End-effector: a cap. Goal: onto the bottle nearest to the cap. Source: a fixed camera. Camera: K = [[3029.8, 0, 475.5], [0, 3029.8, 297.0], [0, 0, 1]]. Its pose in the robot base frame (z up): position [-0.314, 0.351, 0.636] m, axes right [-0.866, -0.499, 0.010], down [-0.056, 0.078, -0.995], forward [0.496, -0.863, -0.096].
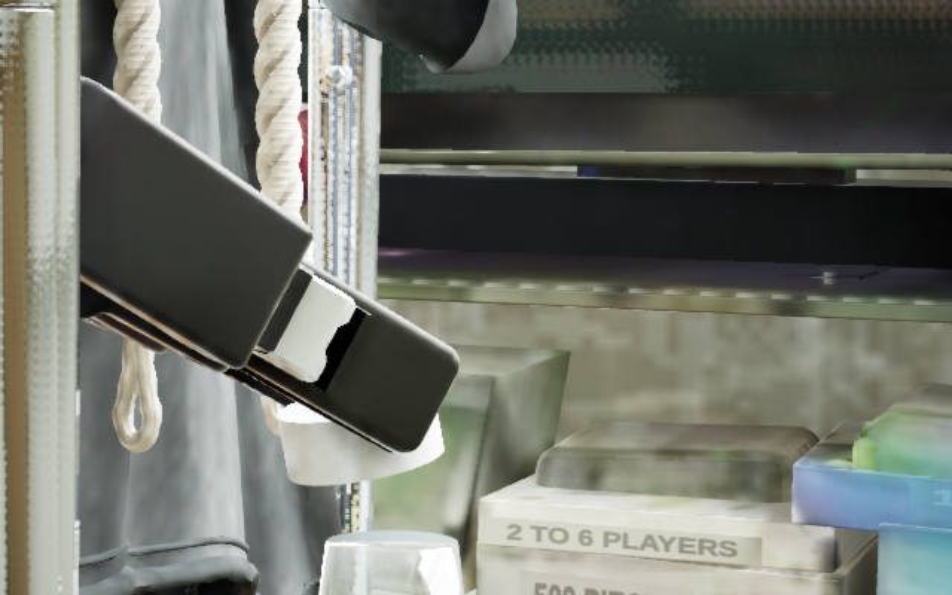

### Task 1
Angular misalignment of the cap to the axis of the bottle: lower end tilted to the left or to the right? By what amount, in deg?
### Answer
Right, 11°

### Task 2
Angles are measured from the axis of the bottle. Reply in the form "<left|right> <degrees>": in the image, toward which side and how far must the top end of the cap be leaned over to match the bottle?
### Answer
right 11

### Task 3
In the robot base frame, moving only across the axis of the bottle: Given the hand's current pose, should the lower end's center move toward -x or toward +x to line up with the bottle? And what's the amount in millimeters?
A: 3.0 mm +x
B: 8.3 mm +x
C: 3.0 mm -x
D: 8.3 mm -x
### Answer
C

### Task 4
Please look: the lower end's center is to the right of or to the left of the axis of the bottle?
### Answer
Left

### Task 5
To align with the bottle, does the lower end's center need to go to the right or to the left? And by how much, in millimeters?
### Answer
Right, 4.9 mm

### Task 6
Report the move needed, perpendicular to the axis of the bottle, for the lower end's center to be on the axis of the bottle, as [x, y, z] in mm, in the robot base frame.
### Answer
[-3.0, -4.4, 0.0]

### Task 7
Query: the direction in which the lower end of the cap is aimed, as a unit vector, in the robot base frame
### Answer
[-0.12, -0.16, -0.98]

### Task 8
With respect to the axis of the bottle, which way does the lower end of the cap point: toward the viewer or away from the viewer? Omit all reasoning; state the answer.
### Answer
Away

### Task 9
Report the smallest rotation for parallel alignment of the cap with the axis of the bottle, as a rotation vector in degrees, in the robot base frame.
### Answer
[9, -7, 0]

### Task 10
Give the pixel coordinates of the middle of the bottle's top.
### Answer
(391, 541)

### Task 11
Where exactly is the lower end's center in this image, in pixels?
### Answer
(366, 462)

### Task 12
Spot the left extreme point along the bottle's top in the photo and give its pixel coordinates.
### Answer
(324, 541)

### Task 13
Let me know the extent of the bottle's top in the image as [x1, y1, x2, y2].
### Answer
[324, 530, 459, 553]

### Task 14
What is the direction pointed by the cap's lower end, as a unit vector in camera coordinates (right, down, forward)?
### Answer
[0.17, 0.97, 0.17]

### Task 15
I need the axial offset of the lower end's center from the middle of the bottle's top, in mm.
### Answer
15.3 mm

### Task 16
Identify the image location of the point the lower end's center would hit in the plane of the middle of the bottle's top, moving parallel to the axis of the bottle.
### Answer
(365, 543)
